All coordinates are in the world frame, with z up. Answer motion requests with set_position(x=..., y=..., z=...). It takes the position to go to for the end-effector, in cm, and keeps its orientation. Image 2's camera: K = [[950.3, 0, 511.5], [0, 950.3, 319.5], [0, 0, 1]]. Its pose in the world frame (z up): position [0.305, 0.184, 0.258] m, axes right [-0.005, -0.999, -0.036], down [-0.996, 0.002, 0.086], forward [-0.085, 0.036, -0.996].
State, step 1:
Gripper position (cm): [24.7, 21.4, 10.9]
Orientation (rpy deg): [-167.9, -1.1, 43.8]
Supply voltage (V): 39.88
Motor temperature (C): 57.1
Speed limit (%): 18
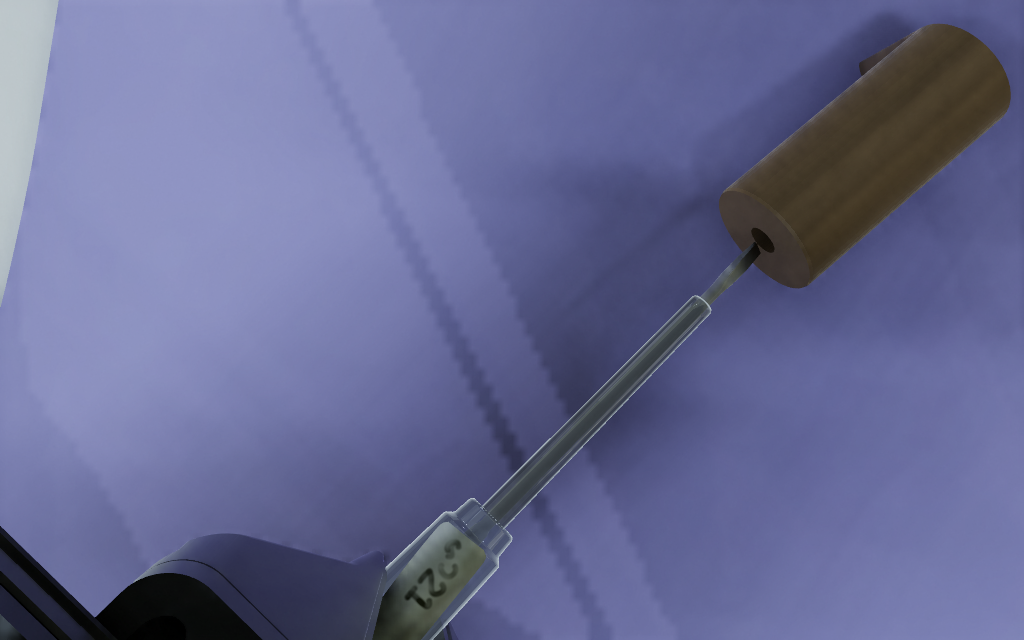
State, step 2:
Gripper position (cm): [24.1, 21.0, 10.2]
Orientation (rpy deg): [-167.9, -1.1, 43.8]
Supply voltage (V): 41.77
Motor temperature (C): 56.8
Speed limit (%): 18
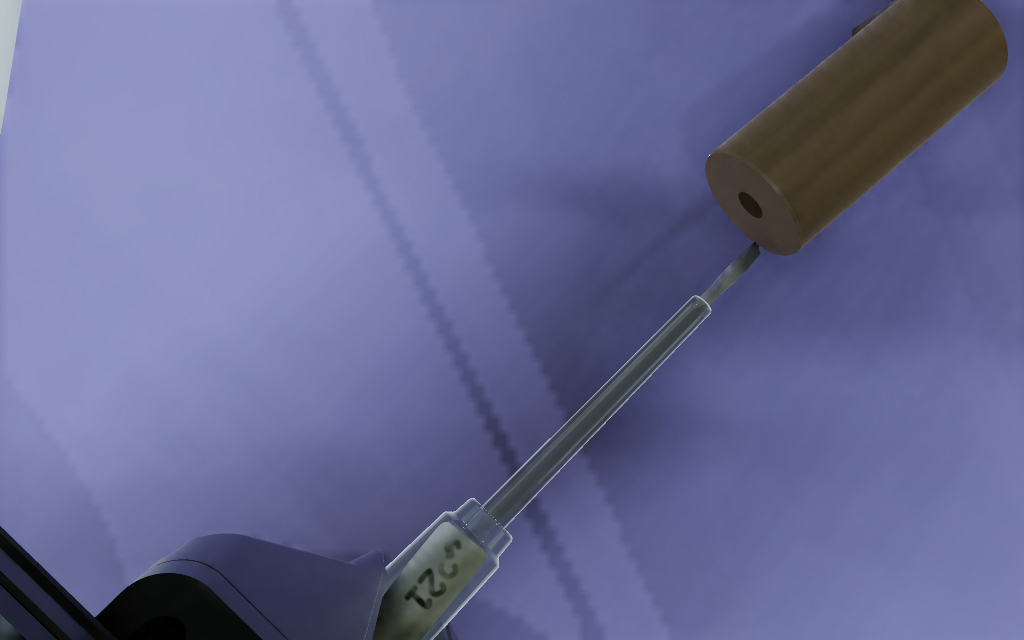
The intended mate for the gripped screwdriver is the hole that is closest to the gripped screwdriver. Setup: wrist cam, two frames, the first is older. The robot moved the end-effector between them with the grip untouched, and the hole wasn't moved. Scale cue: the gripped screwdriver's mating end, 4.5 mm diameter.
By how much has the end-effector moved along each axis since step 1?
[-0.6, -0.4, -0.7]
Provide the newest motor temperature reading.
56.8 C
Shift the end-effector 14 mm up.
set_position(x=24.1, y=21.0, z=11.6)
